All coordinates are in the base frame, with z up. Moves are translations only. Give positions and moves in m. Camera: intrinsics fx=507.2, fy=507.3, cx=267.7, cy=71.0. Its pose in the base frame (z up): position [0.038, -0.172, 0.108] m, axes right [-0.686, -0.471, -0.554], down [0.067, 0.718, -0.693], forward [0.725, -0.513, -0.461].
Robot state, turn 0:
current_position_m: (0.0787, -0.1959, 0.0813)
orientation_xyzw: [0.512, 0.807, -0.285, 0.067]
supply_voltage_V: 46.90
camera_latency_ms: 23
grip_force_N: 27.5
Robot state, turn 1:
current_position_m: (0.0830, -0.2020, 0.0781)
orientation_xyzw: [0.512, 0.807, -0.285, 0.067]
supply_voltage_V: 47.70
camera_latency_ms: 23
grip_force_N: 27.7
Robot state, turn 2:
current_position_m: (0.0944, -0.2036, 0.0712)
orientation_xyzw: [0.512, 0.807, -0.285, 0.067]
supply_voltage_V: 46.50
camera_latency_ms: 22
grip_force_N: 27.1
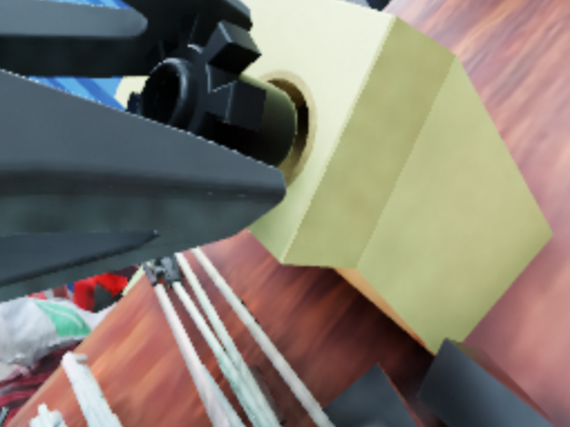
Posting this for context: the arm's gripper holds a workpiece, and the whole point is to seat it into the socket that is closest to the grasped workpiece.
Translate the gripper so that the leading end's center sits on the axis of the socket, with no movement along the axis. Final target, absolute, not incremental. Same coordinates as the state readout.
(0.0974, -0.2041, 0.0714)
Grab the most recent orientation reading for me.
[0.512, 0.807, -0.285, 0.067]
